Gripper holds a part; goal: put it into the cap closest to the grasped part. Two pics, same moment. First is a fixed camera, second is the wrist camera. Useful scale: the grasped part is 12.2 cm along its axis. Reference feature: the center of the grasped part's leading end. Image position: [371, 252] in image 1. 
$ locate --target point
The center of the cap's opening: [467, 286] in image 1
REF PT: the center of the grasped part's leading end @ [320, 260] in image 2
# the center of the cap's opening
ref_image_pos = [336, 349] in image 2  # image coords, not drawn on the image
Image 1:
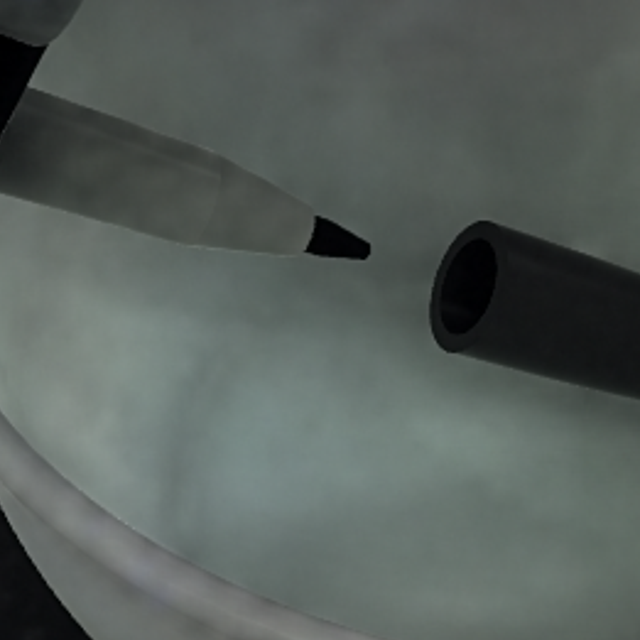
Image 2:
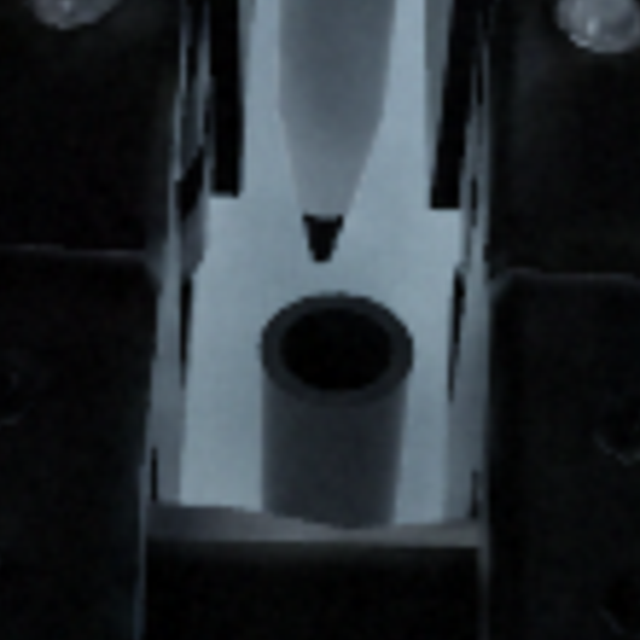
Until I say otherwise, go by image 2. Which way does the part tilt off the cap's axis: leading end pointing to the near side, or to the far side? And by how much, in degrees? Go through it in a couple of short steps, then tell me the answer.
Leading end at [320, 260]
20 mm back along its center line: [332, 72]
If it were straight, that would be at [329, 71]
The difference has a component of 0.0 px to the near side
At about 8.88 px/mm, that's 0.0 / 8.88 = 0.0 mm
Its back end leans asin(0.0 / 20) = 0° that way
Answer: 0°

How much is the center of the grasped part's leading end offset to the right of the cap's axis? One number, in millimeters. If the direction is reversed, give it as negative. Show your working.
Leading end at [320, 260], cap at [336, 349]
Gap along the axis ≈ 12.0 mm
Pushed straight in, it lands at [316, 362]
Its miss has a component of 19.6 px left
Scale that way ≈ 12.09 px/mm
Offset = 19.6 / 12.09 = 1.6 mm
Answer: -1.6

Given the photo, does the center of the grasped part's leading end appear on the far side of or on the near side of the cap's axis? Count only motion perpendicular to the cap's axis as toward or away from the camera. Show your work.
Image 2: leading end at [320, 260], cap at [336, 349]
Image 1: leading end at [371, 252], cap at [467, 286]
Let g be the gap along the axis, d the offset away from image 2's camera, and s the offset to the right in image 2
s ≈ -1.6 mm
In image 2 it looks 6.9 mm out along the axis: 0.68 g + 0.74 d = 6.9
In image 1 it looks -0.4 mm across the axis (down is positive): 0.83 d - 0.56 s = -0.4
Solving: g = 11.8 mm, d = -1.6 mm
Answer: Near side
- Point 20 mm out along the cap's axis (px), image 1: [281, 230]
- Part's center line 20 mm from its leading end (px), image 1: [167, 188]
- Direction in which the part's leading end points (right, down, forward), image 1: [0.88, 0.21, 0.43]
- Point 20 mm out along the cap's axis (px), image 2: [345, 175]
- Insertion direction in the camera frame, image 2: [-0.07, 0.75, 0.65]
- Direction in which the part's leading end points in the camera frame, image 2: [-0.08, 0.75, 0.65]
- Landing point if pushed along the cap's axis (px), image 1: [480, 286]
